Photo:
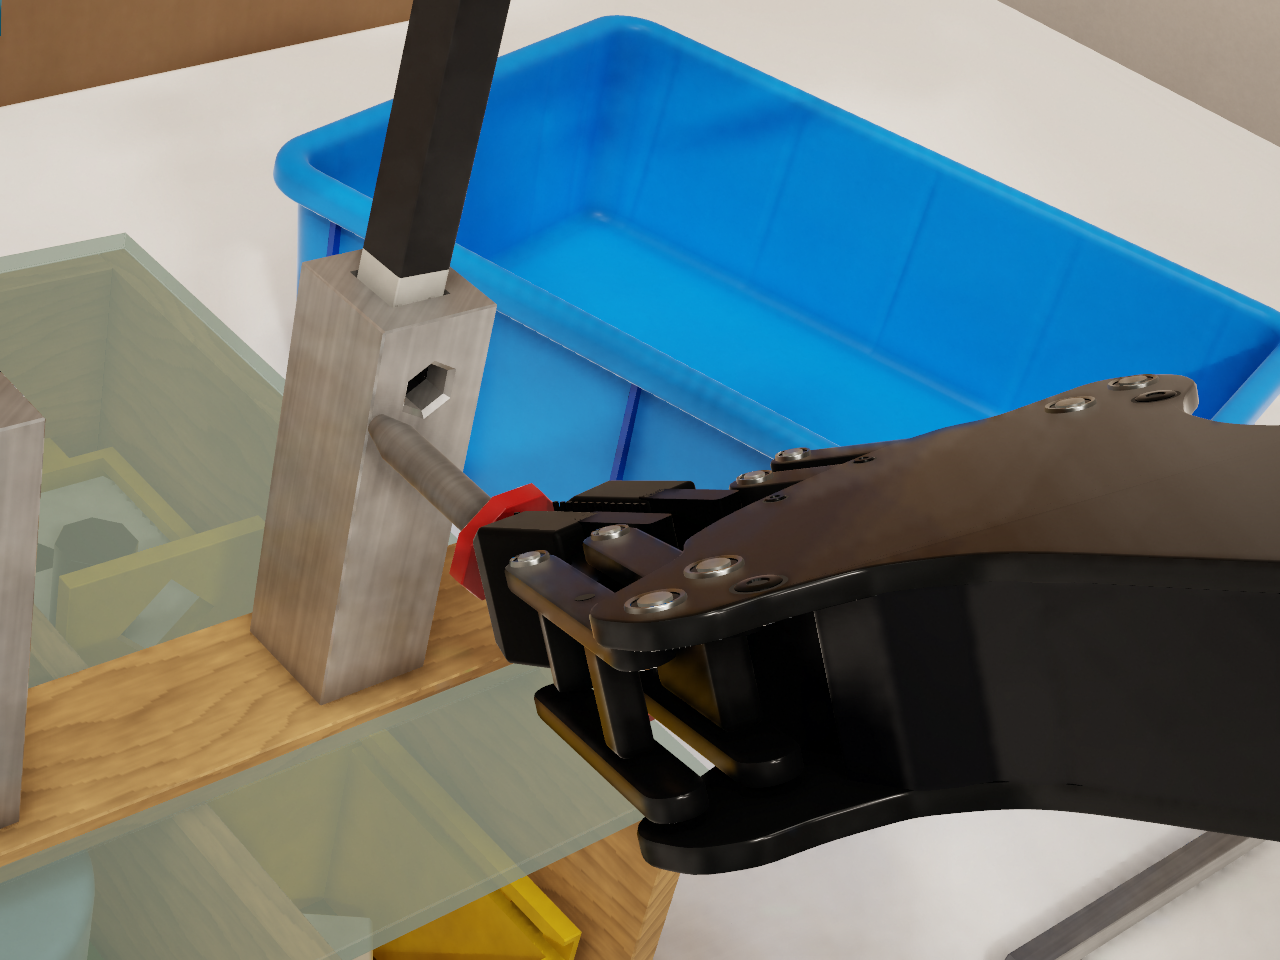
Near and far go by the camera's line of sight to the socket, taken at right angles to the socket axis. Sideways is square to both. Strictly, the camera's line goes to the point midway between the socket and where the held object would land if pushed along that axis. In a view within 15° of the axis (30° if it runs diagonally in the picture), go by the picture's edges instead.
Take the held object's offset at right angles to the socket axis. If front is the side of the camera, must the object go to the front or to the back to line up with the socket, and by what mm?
To the back, 5.5 mm.
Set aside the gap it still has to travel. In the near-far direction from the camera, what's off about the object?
It's too near the camera.
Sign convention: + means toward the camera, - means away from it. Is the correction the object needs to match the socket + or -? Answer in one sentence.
The correction is -.
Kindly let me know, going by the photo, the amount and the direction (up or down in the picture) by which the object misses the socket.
Down, 8.3 mm
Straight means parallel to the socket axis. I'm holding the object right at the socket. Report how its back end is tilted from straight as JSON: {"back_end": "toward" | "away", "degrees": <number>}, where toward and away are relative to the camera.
{"back_end": "away", "degrees": 3}
